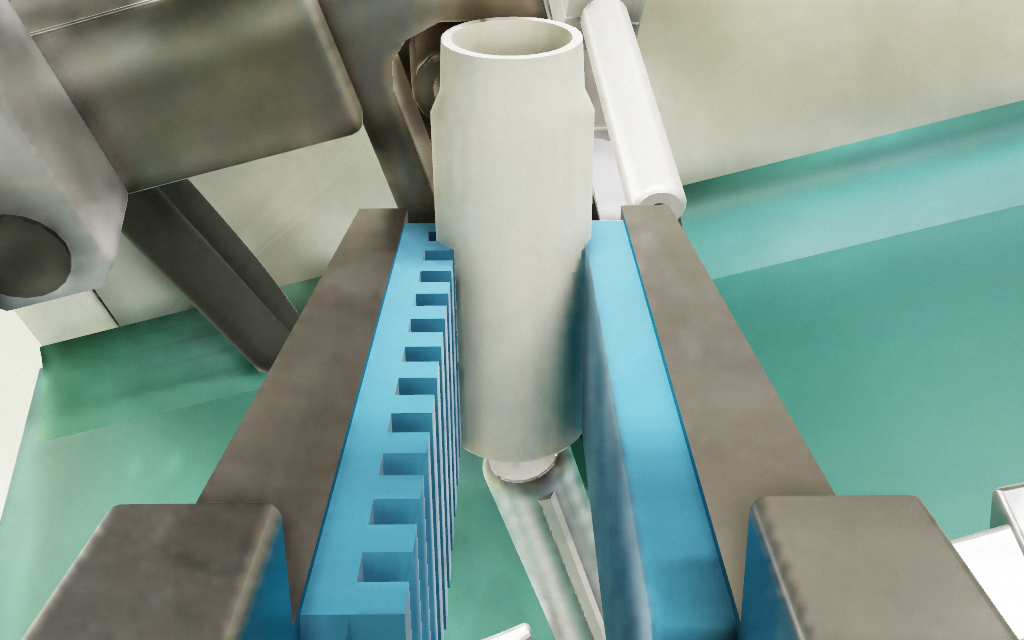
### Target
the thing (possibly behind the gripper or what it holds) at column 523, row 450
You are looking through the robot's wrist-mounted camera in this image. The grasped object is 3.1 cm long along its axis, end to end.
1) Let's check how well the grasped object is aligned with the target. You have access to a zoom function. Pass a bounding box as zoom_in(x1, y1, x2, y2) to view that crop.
zoom_in(210, 60, 750, 600)
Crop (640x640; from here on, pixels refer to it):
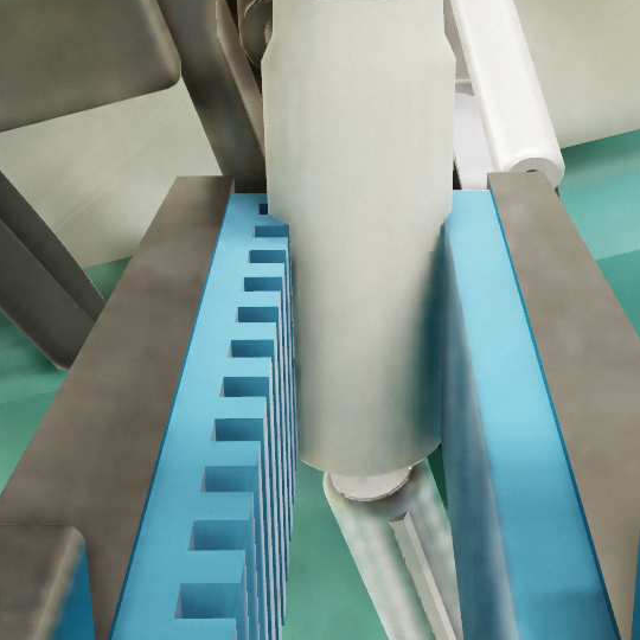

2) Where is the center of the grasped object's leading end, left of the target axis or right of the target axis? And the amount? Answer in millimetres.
0.2 mm right

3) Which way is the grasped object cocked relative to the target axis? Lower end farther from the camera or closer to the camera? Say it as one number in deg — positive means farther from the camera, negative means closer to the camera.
-11.9

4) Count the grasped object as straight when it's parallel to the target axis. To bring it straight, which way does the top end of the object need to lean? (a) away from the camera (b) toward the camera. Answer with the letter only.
b

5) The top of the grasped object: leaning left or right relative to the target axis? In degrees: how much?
16.8° right

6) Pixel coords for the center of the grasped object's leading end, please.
[362, 430]

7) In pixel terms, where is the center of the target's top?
[371, 462]

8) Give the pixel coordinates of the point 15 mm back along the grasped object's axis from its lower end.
[360, 226]

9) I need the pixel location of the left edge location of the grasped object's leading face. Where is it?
[279, 441]

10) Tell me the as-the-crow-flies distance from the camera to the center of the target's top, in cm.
9.5 cm

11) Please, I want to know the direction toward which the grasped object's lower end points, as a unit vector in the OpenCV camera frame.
[0.01, 0.86, 0.51]

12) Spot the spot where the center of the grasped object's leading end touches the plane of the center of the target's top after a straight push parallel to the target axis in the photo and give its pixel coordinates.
[375, 464]
